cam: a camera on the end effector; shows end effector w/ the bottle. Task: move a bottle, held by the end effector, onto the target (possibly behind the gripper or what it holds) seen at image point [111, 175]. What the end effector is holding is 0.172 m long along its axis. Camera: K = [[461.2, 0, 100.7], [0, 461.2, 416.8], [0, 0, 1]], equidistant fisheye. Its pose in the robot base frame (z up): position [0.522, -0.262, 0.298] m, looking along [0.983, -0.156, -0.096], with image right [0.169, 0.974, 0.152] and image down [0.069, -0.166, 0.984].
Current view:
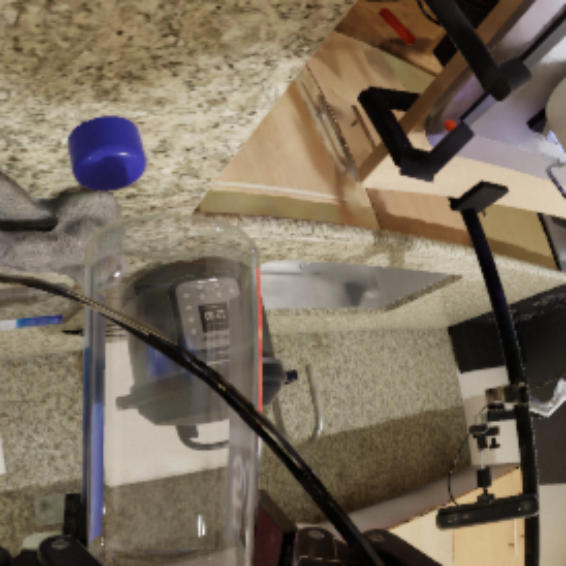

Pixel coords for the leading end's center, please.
[169, 238]
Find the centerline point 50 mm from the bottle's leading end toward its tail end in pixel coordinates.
[170, 369]
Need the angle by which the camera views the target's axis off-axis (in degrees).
55°
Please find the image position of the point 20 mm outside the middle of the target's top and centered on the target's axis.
[119, 215]
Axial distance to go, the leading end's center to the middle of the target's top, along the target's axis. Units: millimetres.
34 mm
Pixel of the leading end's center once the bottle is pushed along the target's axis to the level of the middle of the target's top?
[152, 167]
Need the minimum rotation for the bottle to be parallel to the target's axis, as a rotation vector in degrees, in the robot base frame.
[-11, -5, 0]
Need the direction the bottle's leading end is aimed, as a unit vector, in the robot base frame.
[-0.09, 0.18, -0.98]
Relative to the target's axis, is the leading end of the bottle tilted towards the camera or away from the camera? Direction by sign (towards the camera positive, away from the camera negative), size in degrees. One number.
5
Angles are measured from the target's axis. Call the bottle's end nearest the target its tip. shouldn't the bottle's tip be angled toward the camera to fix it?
no
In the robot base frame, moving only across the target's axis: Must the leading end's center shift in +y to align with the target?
no
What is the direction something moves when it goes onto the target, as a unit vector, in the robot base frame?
[0.00, 0.00, -1.00]
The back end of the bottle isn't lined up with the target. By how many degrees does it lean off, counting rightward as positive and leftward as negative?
-11°
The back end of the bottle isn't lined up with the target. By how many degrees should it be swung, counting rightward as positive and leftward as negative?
+11°
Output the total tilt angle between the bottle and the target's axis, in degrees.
12°
